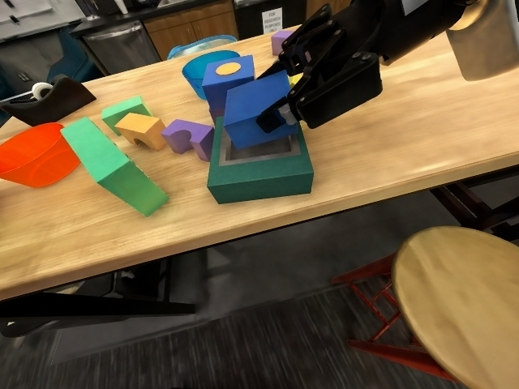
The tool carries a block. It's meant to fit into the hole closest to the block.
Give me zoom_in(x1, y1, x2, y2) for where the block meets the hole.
zoom_in(210, 60, 360, 210)
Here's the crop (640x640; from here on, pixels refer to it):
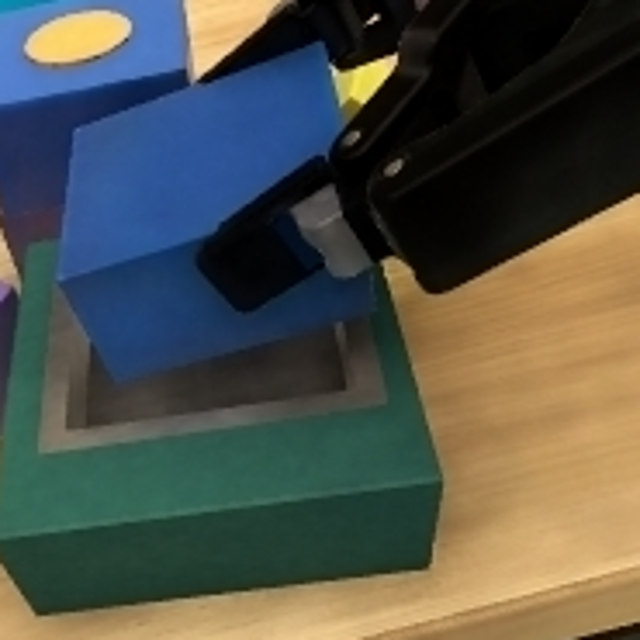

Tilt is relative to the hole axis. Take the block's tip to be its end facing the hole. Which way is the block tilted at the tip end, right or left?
Right

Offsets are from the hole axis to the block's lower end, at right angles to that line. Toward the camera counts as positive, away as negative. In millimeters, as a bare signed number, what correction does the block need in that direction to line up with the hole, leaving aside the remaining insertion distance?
10.8

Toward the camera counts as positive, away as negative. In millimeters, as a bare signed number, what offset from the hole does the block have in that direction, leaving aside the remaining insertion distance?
-10.8

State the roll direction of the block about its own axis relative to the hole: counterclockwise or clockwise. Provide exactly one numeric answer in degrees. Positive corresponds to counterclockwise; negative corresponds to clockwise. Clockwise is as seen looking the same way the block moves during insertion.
-1

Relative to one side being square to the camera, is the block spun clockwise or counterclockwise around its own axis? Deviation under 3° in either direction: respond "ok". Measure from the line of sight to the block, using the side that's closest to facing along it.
clockwise
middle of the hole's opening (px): (201, 316)
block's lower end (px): (234, 269)
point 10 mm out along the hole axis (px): (196, 289)
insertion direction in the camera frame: [0.15, 0.54, 0.83]
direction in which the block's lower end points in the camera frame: [0.31, 0.51, 0.80]
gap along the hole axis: 6.6 mm
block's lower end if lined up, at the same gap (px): (198, 298)
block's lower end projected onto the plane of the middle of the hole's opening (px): (236, 287)
